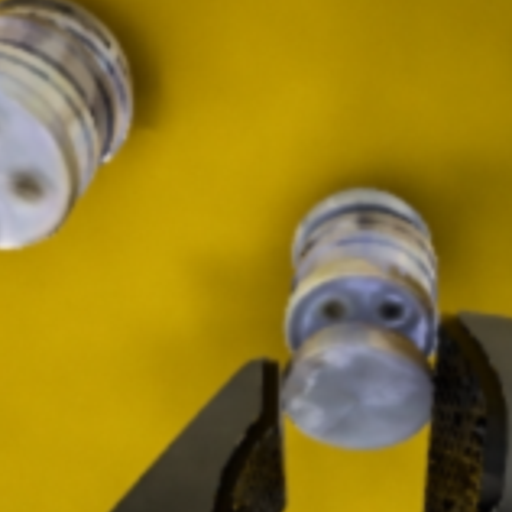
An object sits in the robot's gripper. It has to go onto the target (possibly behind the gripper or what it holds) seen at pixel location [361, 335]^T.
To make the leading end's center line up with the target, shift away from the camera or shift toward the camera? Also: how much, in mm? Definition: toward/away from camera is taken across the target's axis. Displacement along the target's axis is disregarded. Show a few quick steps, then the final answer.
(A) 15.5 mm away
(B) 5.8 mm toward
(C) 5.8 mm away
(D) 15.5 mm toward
Leading end at (360, 373), target at (361, 335)
Gap along the axis ≈ 2.9 mm
Pushed straight on, it lands at (360, 361)
Its miss has a component of 26.1 px away from the camera
Scale that way ≈ 4.47 px/mm
Offset = 26.1 / 4.47 = 5.8 mm
So: B
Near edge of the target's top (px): (363, 271)
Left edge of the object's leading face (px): (291, 371)
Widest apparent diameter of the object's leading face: 138 px
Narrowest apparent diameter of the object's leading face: 98 px
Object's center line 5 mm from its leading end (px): (359, 394)
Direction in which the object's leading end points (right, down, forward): [0.05, -0.69, 0.72]
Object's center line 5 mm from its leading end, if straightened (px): (359, 394)
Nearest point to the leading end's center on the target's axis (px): (361, 347)
